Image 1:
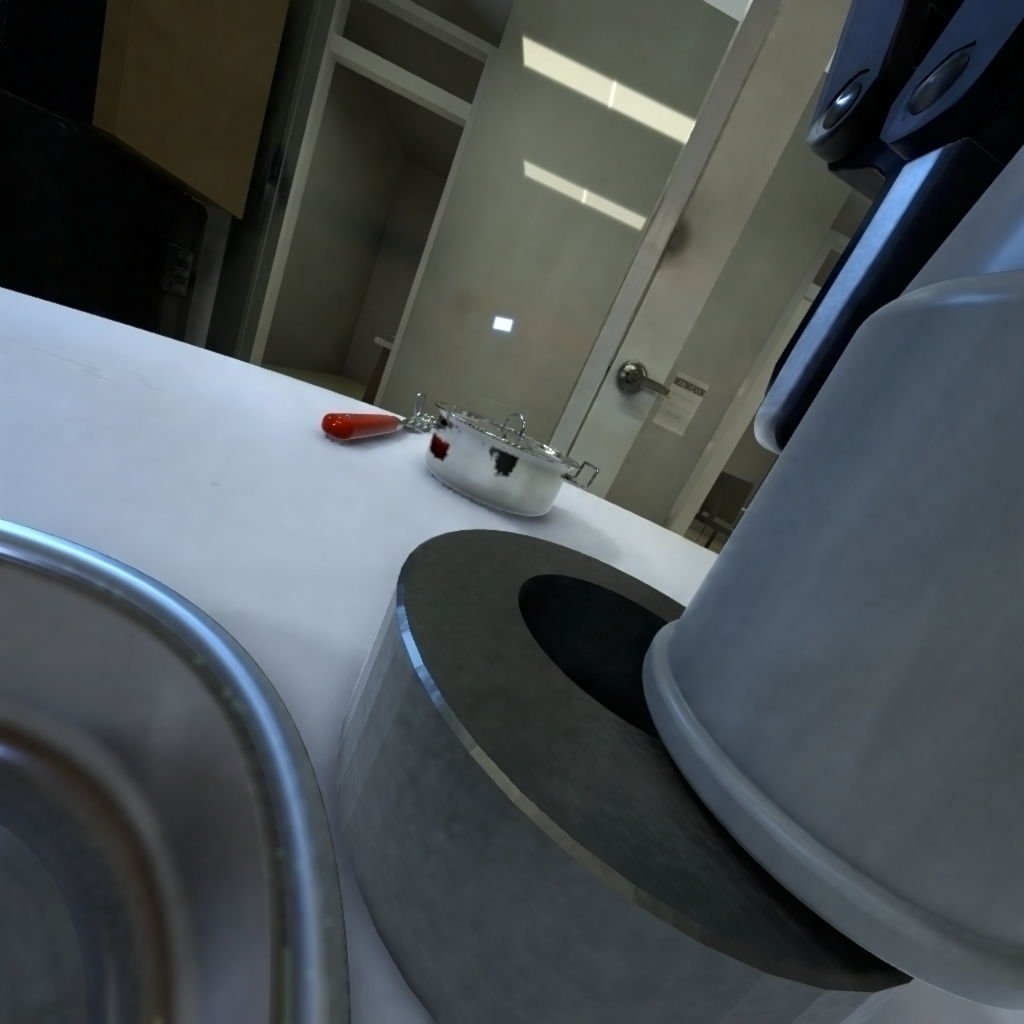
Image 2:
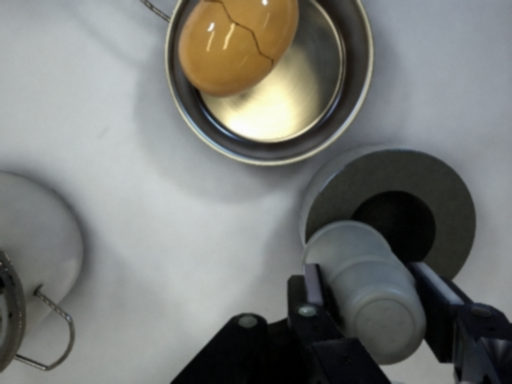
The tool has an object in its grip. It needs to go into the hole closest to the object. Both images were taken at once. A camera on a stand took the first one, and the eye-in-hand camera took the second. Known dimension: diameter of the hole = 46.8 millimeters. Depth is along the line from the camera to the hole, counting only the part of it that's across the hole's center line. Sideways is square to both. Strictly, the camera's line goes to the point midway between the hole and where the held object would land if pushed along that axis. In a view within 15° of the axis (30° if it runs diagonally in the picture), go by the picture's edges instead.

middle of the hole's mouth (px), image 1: (631, 644)

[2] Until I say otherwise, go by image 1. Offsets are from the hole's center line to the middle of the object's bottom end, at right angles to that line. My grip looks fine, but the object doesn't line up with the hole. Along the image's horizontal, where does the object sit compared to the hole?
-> To the right of it.
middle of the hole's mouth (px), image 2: (390, 234)
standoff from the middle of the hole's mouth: 4.7 mm
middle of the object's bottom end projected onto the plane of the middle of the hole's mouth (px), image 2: (343, 259)
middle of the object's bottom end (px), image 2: (346, 263)

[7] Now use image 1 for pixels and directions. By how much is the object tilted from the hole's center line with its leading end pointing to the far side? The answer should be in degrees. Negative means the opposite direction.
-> 9

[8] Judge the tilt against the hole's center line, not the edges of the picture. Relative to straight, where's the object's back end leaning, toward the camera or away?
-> It's leaning toward the camera.
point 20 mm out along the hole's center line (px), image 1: (686, 553)
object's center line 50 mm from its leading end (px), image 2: (368, 301)
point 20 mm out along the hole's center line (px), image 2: (406, 249)
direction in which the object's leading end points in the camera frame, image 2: [0.06, -0.11, 0.99]
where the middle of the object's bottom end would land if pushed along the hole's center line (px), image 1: (782, 780)

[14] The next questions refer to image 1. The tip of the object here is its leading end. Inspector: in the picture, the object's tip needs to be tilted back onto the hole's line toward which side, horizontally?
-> Left

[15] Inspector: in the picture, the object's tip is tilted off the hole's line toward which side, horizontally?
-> Right
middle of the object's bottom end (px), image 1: (802, 755)

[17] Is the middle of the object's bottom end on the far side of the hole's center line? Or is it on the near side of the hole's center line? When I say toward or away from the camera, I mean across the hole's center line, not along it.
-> near side

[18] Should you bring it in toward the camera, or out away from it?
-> Out away from it
